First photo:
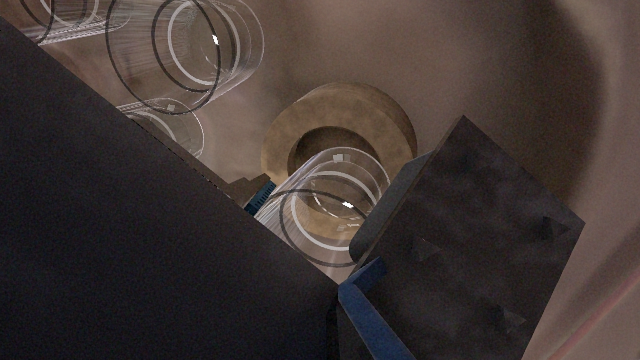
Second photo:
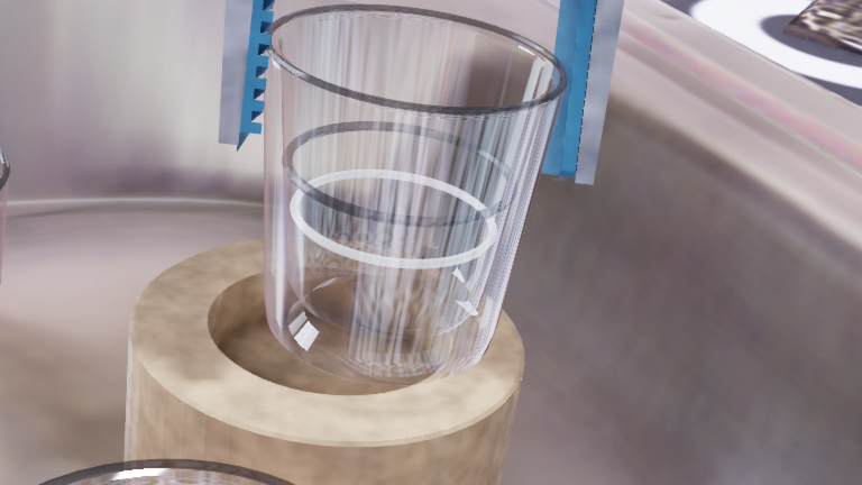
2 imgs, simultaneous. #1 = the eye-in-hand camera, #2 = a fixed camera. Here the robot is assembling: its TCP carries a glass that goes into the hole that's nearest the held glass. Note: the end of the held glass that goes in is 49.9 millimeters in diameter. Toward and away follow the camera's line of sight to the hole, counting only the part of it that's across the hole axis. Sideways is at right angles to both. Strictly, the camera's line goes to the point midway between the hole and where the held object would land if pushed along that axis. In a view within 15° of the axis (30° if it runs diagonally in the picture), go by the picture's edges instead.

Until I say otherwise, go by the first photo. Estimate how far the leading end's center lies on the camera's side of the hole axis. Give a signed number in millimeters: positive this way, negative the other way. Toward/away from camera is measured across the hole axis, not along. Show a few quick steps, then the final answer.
The first photo: leading end at [345, 188], hole at [333, 173]
The second photo: leading end at [378, 326], hole at [331, 325]
Let g be the gap along the axis, d the offset away from the first photo's camera, and s the offset to the right in the first photo
s ≈ 9.2 mm
In the first photo it looks 3.3 mm out along the axis: 0.46 g + 0.89 d - 0.05 s = 3.3
In the second photo it looks 1.0 mm out along the axis: 0.86 g - 0.48 d + 0.17 s = 1.0
Solving: g = 1.3 mm, d = 3.5 mm
=> -3.5
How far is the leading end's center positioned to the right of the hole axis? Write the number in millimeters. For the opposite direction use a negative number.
9.2
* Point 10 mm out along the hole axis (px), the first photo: [328, 181]
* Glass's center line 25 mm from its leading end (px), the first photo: [334, 211]
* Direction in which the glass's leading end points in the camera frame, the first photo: [0.27, -0.41, 0.87]
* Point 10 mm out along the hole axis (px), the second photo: [336, 284]
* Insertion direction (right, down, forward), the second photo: [-0.14, 0.89, 0.44]
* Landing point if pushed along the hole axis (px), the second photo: [377, 331]
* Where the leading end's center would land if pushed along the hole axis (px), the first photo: [346, 187]
